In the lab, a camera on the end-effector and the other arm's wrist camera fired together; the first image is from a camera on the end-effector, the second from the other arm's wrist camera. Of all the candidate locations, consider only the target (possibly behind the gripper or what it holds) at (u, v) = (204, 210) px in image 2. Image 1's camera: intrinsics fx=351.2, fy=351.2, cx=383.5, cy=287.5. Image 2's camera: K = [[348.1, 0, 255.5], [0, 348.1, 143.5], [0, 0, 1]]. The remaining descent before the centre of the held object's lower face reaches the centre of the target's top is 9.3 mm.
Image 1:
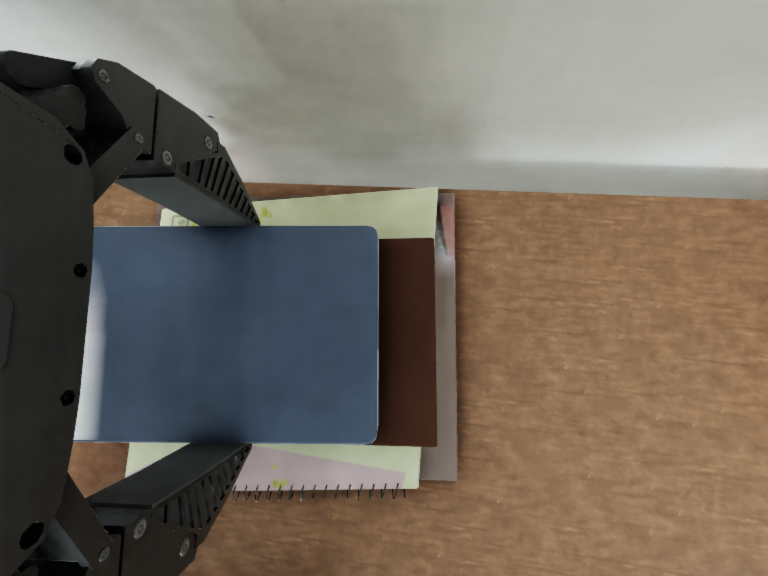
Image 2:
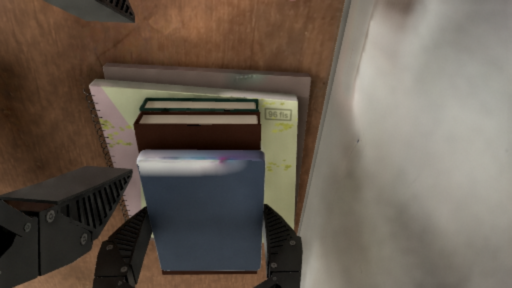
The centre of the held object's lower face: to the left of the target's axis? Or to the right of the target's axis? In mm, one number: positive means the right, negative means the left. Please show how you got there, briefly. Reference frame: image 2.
Leading end at (207,212), target at (204,210)
Gap along the axis ≈ 9.3 mm
Pushed straight on, it lands at (208,205)
Its miss has a component of 3.4 px to the right
Scale that way ≈ 1.02 px/mm
Offset = 3.4 / 1.02 = 3.3 mm
=> 3.3
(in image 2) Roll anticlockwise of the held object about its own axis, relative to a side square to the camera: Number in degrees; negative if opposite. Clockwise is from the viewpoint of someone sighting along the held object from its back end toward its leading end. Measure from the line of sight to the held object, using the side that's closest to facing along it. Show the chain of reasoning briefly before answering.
Across its leading end, its midline runs from (152,212) to (262,212)
Square to the camera, that would run from (152,206) to (261,217)
So it's rolled about 9° anticlockwise
=> 9
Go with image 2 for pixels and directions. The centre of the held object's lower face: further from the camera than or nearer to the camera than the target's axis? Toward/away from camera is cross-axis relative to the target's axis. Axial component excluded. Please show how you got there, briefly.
Image 2: leading end at (207,212), target at (204,210)
Image 1: leading end at (233,330), target at (254,338)
Let g be the gap along the axis, d the offset away from image 2's camera, and s the offset to the right in image 2
s ≈ 3.4 mm
In image 2 it looks 0.9 mm out along the axis: 0.68 g + 0.73 d - 0.01 s = 0.9
In image 1 it looks 9.6 mm out along the axis: 0.42 g - 0.87 d - 0.24 s = 9.6
Solving: g = 9.4 mm, d = -7.4 mm
=> nearer
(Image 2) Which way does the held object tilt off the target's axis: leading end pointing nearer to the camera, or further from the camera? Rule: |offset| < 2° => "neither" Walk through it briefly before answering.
If it were straight, the held object would be seen about 43° from end-on
It's seen about 47° from end-on
Its back end leans 47 - 43 = 4° further from the camera, so its leading end points nearer to the camera
=> nearer
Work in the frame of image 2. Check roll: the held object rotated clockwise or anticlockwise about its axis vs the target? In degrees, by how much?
0°
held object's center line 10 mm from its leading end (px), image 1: (224,331)
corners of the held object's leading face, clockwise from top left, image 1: (98,231), (379,231), (378,436), (82,434)
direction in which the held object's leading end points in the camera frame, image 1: [0.02, 0.09, 1.00]
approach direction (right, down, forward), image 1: [0.08, 0.10, 0.99]
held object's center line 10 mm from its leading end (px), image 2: (206,220)
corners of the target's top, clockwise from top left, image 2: (132,123), (262,124), (257,274), (161,275)
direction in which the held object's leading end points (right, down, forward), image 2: [-0.02, -0.58, 0.81]
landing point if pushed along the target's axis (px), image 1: (242,330)
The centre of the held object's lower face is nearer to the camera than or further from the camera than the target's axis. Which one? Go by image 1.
further
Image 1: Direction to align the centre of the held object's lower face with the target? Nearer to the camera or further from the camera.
nearer
